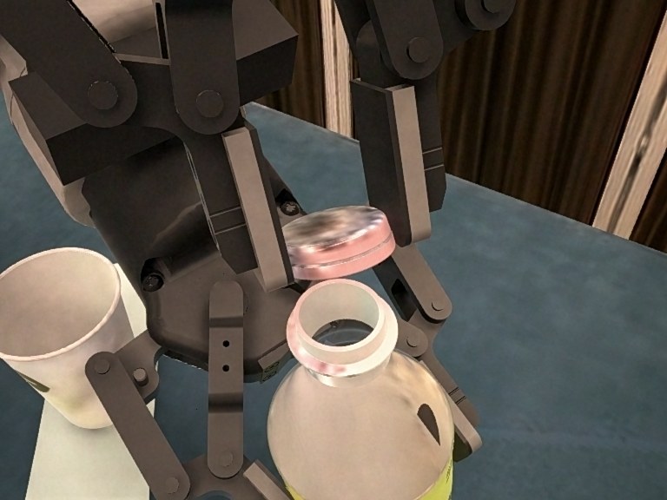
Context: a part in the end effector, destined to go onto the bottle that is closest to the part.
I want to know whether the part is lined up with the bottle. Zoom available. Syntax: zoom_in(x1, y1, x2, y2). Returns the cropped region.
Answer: zoom_in(250, 180, 480, 410)
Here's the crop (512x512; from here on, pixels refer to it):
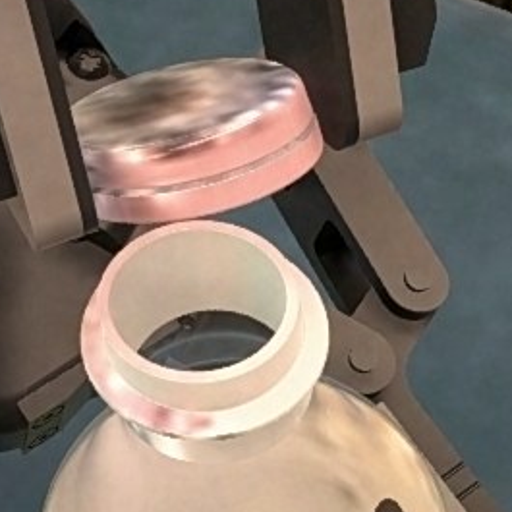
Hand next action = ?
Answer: Swing the part's top 8° to the right and 27° toward the viewer, pivoting on its bottom. Move the part 1 mm to the left. Then push it straight on.
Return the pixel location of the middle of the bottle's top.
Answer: (197, 296)
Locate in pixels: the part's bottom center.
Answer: (195, 168)
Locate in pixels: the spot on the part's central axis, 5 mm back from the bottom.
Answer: (186, 126)
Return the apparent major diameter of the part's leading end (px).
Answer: 259 px
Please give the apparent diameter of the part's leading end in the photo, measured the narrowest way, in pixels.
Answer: 91 px
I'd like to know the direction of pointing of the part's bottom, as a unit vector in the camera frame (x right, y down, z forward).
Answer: [0.21, 0.92, 0.34]
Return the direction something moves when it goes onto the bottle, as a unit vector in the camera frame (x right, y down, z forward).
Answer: [0.05, 0.68, 0.73]
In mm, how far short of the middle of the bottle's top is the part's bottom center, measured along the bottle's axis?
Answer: 24 mm
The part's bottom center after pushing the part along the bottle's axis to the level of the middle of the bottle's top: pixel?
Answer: (204, 298)
